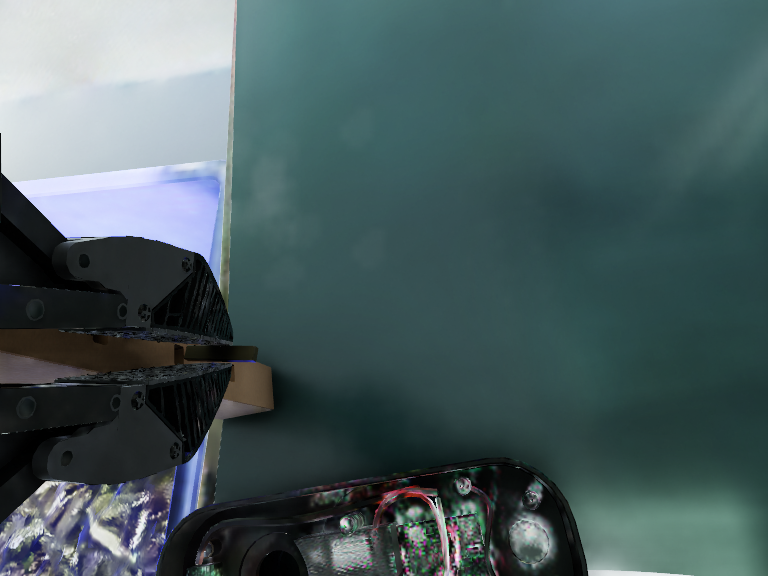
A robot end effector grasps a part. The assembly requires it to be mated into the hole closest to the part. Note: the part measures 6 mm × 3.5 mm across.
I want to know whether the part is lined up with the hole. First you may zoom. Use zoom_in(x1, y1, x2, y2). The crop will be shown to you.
zoom_in(140, 290, 250, 400)
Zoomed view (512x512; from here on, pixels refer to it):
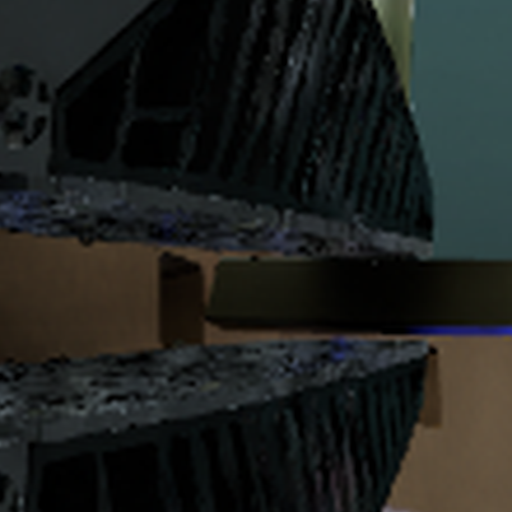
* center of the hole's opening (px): (181, 306)
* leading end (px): (219, 294)
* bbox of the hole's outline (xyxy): [159, 249, 203, 362]
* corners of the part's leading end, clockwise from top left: (216, 254), (237, 267), (222, 333), (200, 321)
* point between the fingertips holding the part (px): (378, 297)
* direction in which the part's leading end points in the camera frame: [-0.98, 0.01, 0.19]
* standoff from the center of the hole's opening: 5.6 mm
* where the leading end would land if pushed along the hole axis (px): (161, 306)
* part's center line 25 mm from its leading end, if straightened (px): (484, 238)
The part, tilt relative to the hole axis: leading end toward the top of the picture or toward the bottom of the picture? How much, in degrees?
up, 11°
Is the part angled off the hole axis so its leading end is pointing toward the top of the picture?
yes
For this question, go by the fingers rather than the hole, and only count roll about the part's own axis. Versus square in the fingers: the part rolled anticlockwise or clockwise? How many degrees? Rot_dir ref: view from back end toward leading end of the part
Hard to tell from this view: somewhere between 30° clockwise and 2° clockwise. I'd look again from closer, or from another side.
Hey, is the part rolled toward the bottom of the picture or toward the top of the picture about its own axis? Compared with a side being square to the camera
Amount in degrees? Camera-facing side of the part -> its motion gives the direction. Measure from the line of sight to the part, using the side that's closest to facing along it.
Hard to tell from this view: somewhere between 31° up and 2° up. I'd look again from closer, or from another side.
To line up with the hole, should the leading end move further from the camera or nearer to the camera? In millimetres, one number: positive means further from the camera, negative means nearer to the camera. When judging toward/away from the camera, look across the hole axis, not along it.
3.1
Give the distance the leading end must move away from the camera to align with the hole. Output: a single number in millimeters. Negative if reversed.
3.1
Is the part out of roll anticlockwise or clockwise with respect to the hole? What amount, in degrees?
Hard to tell from this view: probably between 31° clockwise and 2° clockwise. A closer look or another angle would help.
